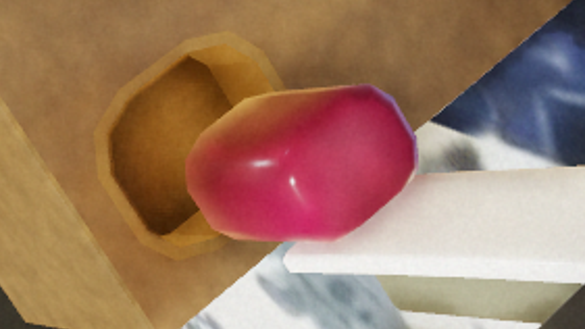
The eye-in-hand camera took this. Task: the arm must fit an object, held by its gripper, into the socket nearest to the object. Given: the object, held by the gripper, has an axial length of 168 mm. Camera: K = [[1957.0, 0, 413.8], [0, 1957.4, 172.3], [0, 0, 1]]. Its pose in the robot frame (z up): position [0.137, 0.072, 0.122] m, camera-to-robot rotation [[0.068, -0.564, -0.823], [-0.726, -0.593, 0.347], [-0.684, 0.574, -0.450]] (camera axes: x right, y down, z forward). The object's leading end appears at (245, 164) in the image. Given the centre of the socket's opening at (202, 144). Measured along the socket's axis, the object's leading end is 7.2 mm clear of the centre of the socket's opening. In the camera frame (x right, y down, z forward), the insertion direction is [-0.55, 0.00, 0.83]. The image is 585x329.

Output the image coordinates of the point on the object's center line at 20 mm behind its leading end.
(358, 165)
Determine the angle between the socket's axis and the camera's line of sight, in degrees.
27
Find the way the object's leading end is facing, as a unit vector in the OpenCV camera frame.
[-0.56, 0.00, 0.83]
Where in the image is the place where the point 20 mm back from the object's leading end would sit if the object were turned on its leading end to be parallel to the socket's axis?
(356, 165)
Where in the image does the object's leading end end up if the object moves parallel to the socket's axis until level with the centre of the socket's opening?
(210, 164)
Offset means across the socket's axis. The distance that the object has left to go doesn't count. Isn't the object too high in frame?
No
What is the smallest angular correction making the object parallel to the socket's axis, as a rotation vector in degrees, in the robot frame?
[0, 0, 0]
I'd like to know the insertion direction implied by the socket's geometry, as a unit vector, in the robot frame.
[-0.72, 0.69, 0.00]
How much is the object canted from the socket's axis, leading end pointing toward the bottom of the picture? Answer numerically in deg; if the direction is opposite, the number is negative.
0
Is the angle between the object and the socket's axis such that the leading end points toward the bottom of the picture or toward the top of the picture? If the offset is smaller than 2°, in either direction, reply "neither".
neither
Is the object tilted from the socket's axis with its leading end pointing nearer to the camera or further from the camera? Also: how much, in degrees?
1° nearer
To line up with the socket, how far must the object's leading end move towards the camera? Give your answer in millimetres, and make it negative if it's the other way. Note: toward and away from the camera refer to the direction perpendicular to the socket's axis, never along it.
0.8
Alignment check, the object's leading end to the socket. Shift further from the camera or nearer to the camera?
Nearer
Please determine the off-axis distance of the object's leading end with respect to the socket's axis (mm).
2.1
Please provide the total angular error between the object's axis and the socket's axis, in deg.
1
